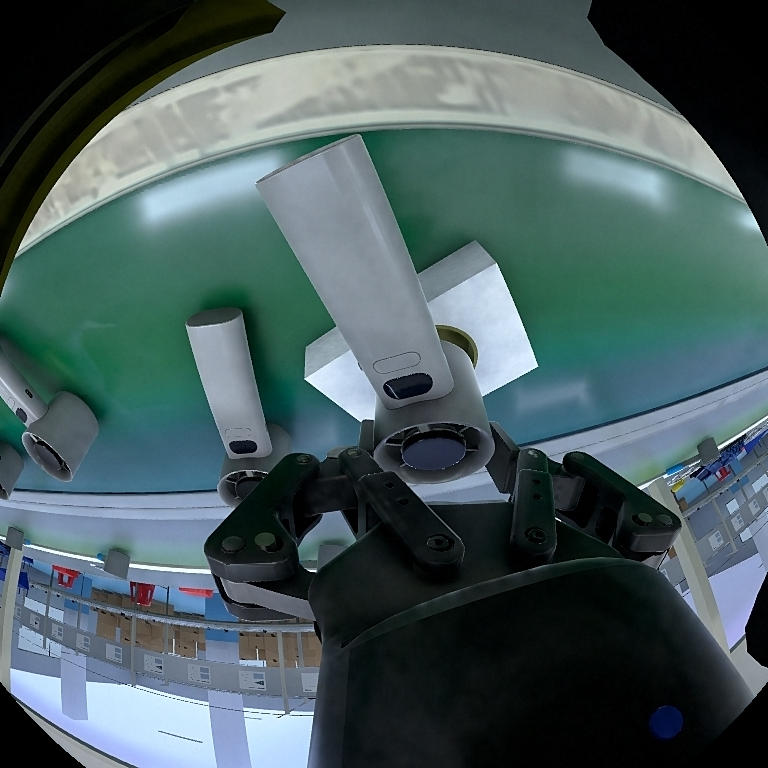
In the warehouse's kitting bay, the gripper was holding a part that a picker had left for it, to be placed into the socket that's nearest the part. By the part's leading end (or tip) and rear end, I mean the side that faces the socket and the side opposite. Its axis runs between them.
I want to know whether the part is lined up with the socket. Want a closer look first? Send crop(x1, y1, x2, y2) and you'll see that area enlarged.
crop(300, 230, 550, 480)
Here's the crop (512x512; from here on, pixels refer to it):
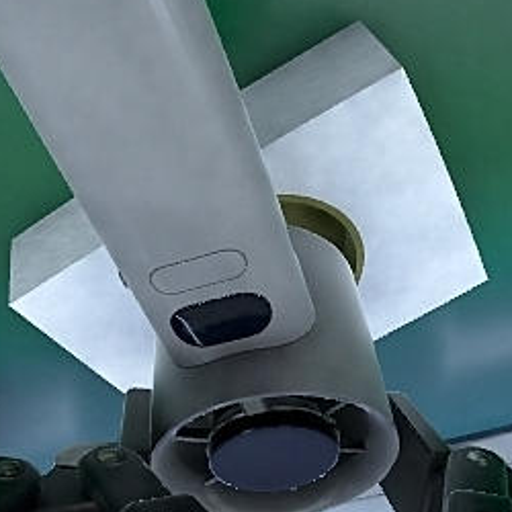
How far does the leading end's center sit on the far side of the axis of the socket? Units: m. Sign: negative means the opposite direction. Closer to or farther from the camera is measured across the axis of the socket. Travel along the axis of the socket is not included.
-0.0030
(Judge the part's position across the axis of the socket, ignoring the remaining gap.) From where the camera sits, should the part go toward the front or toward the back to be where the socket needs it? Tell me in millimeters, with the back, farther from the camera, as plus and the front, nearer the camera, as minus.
+3.0 mm
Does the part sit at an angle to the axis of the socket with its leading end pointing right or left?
right
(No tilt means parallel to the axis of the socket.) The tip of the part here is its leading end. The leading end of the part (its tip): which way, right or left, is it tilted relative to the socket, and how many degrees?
Right, 8°
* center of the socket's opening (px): (262, 281)
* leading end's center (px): (256, 297)
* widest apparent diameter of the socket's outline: 198 px
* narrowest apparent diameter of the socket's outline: 138 px
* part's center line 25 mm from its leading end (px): (264, 368)
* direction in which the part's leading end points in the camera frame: [0.00, -0.73, 0.68]
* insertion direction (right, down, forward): [-0.14, -0.72, 0.68]
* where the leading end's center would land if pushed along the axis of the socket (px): (249, 278)
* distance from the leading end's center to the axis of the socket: 0.0044 m
